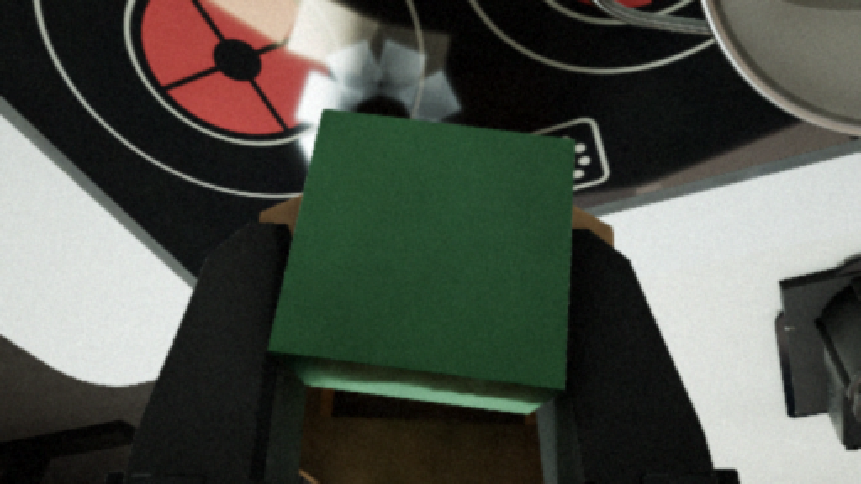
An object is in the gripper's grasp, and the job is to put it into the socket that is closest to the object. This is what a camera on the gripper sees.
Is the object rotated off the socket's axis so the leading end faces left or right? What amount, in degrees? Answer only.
left, 1°

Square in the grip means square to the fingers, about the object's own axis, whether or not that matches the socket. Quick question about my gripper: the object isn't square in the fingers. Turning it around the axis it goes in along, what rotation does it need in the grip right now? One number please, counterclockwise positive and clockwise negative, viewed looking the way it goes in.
8°

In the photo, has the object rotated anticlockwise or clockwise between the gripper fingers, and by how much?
It has rotated 8° clockwise between the fingers.

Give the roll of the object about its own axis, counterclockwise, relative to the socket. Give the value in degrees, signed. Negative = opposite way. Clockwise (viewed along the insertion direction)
-5

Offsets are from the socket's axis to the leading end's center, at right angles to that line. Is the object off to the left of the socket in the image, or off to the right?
It's off to the left.

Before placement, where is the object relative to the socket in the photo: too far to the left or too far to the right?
It's too far to the left.

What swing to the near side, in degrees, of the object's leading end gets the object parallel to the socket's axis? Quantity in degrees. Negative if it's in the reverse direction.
0

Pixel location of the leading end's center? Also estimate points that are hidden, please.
(428, 292)

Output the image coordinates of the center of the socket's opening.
(432, 317)

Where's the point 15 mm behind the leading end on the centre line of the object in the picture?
(430, 263)

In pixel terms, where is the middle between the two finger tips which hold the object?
(421, 254)

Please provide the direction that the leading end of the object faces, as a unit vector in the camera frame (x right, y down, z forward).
[-0.03, 0.37, 0.93]

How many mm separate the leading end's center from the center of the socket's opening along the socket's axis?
16.2 mm

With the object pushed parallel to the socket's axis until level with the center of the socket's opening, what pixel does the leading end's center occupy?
(427, 317)

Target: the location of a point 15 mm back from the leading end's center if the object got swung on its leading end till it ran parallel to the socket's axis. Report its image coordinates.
(429, 263)
